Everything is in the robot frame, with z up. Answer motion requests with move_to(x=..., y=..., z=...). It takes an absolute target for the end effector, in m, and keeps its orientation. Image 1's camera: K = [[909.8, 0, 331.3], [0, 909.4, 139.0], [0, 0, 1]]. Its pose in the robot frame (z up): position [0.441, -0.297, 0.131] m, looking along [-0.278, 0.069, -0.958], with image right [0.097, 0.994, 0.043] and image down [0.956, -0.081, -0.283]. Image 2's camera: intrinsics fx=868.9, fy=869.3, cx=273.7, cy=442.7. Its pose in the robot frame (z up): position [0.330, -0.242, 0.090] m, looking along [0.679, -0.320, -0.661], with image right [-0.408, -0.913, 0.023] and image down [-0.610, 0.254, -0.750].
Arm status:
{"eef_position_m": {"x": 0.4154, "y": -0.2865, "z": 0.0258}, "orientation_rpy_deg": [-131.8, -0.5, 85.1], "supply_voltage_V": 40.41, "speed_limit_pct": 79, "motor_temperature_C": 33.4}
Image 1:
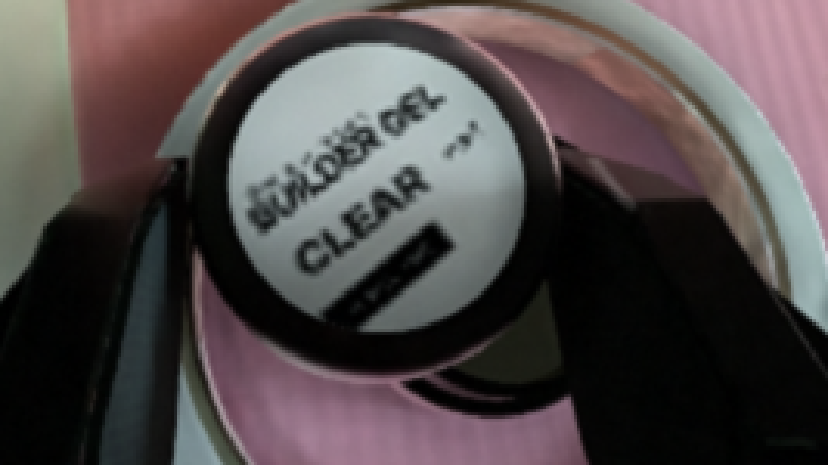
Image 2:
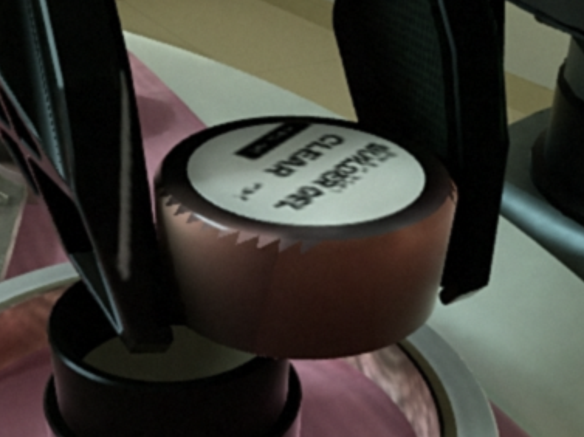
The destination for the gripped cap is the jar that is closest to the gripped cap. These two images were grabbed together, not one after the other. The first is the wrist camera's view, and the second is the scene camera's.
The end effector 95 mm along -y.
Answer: move_to(x=0.4154, y=-0.3815, z=0.0258)

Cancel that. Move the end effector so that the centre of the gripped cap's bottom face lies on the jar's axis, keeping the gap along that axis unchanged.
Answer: move_to(x=0.4206, y=-0.2701, z=0.0258)
